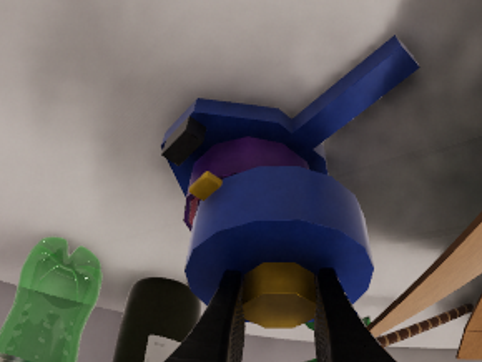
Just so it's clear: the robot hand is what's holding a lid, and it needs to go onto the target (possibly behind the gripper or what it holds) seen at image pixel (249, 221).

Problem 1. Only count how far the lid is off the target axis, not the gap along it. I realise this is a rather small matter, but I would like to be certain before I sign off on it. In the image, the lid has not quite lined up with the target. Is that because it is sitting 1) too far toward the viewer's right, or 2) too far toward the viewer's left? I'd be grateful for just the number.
1
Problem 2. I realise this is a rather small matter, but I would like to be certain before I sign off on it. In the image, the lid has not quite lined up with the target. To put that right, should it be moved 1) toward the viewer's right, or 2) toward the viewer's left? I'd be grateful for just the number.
2
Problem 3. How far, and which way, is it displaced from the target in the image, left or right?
13.2 mm right
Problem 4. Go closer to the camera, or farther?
Farther.
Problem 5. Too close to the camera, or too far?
Too close.
